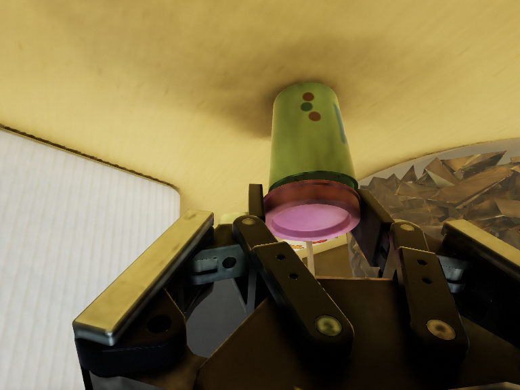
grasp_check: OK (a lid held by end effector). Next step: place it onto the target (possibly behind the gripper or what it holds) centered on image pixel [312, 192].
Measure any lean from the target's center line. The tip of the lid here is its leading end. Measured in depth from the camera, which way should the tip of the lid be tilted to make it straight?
Toward the camera
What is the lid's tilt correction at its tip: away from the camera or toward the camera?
The tip needs 6° toward the camera.
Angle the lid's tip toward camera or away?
toward
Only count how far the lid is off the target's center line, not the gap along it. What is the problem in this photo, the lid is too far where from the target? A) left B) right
A
